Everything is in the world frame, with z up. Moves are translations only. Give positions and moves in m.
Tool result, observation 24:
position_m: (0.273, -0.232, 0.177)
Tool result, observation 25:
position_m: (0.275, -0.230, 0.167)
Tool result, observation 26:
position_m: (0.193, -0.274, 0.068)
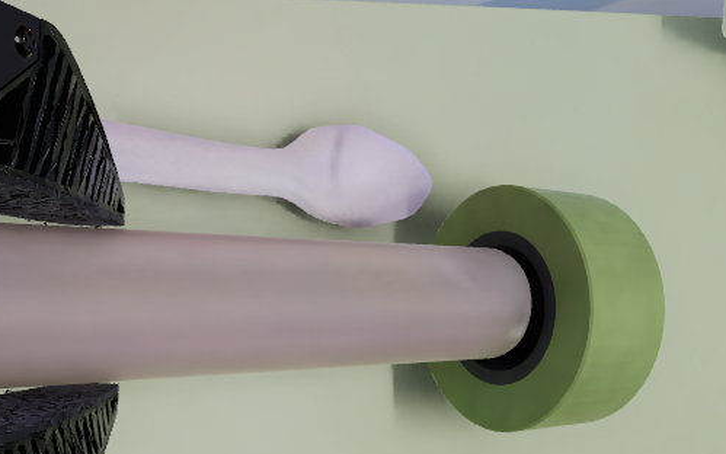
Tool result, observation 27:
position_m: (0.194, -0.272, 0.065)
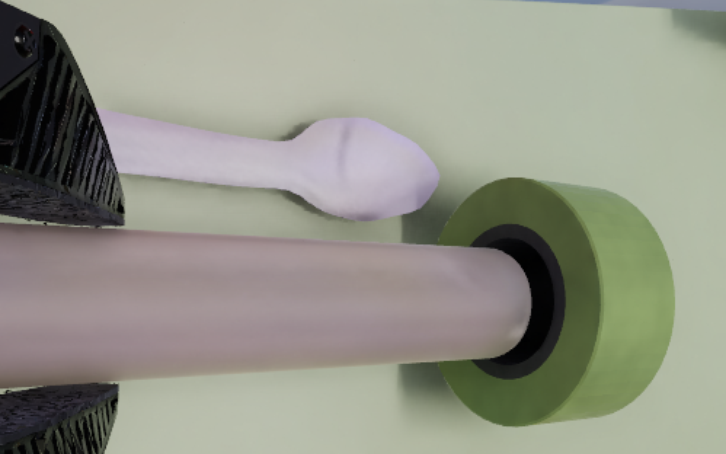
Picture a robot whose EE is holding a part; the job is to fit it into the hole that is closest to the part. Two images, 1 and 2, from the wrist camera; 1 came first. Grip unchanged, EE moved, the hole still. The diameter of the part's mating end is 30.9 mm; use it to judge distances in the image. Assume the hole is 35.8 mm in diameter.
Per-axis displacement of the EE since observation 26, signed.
(0.001, 0.002, -0.003)

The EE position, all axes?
(0.194, -0.272, 0.065)
